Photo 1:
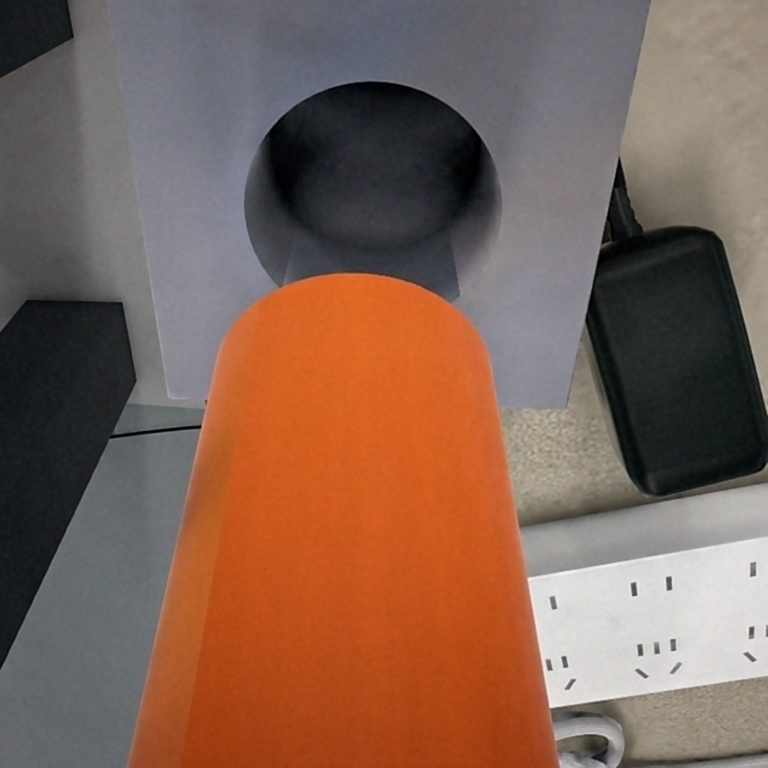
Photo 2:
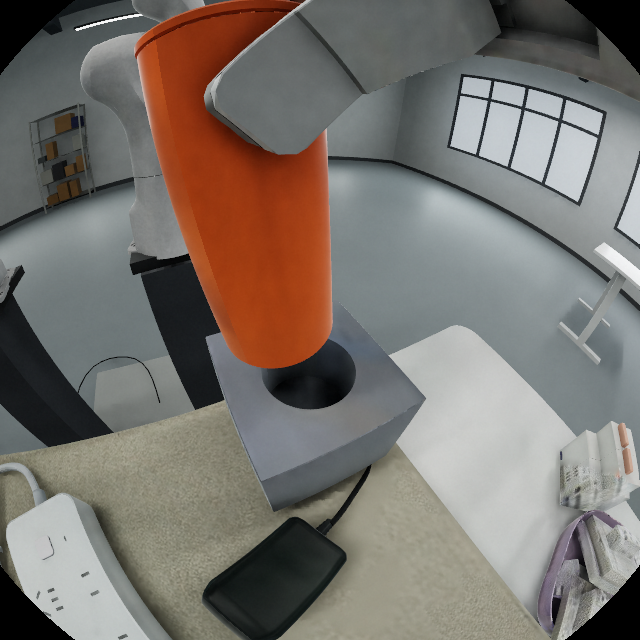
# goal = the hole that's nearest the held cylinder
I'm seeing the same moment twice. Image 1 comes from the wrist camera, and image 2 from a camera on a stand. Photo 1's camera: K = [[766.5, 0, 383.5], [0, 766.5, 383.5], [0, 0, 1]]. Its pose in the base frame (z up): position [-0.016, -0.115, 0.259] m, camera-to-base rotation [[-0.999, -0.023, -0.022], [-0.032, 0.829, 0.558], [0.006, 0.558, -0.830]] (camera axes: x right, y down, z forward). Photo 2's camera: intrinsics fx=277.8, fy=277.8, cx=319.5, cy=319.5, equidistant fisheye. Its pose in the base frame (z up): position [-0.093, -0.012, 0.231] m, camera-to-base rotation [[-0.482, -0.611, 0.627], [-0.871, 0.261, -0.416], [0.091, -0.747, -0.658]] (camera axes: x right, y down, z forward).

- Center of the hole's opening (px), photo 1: (373, 215)
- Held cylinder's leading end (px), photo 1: (354, 383)
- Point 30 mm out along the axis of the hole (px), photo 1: (371, 285)
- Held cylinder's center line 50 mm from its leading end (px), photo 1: (348, 672)
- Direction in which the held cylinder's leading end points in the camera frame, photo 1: [-0.01, -0.69, 0.73]
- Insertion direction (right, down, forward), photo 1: [-0.01, -0.56, 0.83]
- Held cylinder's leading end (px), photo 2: (277, 323)
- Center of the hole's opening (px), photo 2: (308, 368)
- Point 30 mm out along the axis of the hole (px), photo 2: (312, 325)
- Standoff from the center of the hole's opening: 3.5 cm
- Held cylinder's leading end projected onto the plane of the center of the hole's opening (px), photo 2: (278, 374)
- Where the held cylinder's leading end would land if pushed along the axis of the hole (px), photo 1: (358, 287)

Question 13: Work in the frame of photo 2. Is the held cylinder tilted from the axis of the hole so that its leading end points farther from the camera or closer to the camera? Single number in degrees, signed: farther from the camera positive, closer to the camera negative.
5

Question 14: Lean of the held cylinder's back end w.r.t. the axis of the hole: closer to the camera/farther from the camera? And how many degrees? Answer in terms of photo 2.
Closer, 5 degrees

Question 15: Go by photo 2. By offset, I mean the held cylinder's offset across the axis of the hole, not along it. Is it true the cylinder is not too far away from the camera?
Yes

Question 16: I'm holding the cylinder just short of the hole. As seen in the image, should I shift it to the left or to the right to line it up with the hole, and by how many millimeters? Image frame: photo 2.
To the right, 15 mm

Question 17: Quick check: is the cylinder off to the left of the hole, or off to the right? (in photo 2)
It's off to the left.

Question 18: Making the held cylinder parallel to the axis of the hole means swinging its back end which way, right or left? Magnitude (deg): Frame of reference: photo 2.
Right, 8 degrees

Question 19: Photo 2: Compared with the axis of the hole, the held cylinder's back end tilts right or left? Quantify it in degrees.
Left, 8 degrees

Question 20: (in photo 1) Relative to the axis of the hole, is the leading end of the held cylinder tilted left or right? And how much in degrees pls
Left, 1 degree
